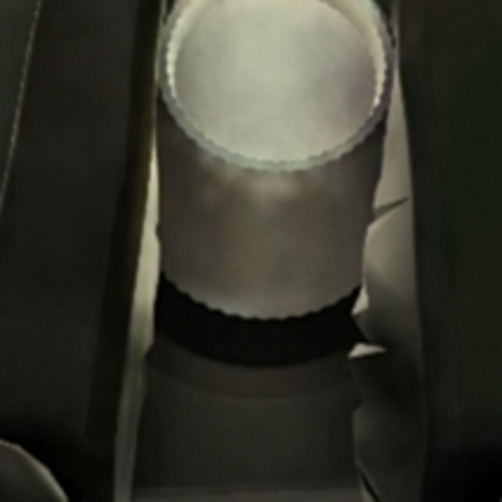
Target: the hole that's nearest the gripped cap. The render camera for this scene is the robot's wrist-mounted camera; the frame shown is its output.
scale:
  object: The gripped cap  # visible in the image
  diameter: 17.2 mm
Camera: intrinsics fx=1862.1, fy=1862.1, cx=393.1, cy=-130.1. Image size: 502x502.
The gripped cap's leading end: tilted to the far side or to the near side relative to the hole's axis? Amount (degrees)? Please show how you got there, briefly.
Leading end at (267, 197)
10 mm back along its center line: (273, 124)
If it were straight, that would be at (272, 116)
The difference has a component of 7.9 px to the near side
At about 14.11 px/mm, that's 7.9 / 14.11 = 0.6 mm
Its tail end leans asin(0.6 / 10) = 3° that way, so its leading end points to the far side
So: 3° to the far side

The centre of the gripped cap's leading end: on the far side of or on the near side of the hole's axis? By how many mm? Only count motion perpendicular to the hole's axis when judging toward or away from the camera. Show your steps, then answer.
Leading end at (267, 197), hole at (263, 225)
Gap along the axis ≈ 3.1 mm
Pushed straight in, it lands at (265, 221)
Its miss has a component of 4.1 px to the far side
Scale that way ≈ 13.48 px/mm
Offset = 4.1 / 13.48 = 0.3 mm
So: 0.3 mm to the far side
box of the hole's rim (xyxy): [108, 96, 414, 367]
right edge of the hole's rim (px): (415, 234)
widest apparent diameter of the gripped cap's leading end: 266 px
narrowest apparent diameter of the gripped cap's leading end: 240 px
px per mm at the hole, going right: 15.1
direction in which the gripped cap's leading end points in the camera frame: [-0.09, 0.59, 0.80]
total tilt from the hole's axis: 3°
